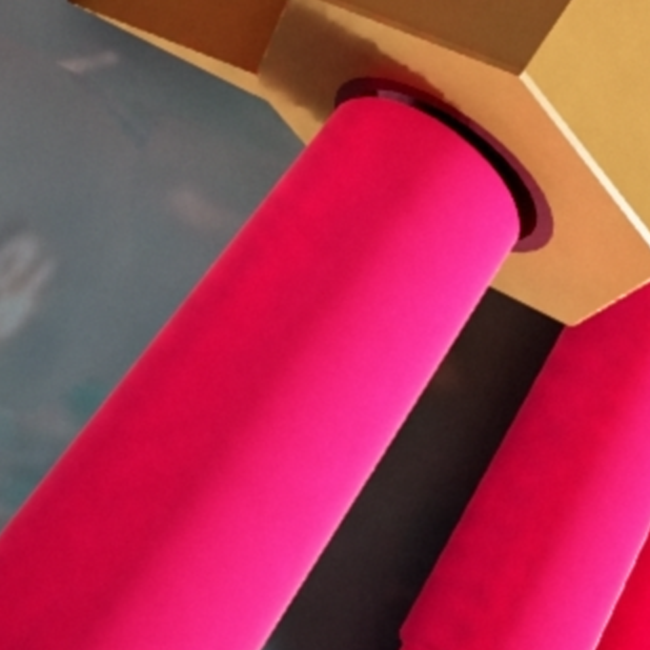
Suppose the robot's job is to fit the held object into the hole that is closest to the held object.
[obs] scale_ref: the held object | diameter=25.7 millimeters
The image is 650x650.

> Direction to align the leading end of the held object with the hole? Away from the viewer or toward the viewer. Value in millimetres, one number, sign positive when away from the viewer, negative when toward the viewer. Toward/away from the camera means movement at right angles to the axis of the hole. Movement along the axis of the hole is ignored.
5.2

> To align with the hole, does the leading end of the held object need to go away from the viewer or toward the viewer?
Away

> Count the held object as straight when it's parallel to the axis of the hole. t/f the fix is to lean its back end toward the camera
false

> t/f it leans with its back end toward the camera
true
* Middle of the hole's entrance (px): [439, 166]
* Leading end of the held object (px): [423, 175]
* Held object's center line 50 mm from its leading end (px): [155, 555]
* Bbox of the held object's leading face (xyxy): [333, 94, 521, 252]
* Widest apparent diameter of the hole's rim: 223 px
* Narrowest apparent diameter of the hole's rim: 91 px
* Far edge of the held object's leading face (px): [396, 216]
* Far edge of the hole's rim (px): [415, 202]
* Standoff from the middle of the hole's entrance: 4.5 mm
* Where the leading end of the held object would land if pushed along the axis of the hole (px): [443, 147]
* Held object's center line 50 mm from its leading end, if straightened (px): [157, 564]
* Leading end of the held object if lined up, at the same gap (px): [420, 194]
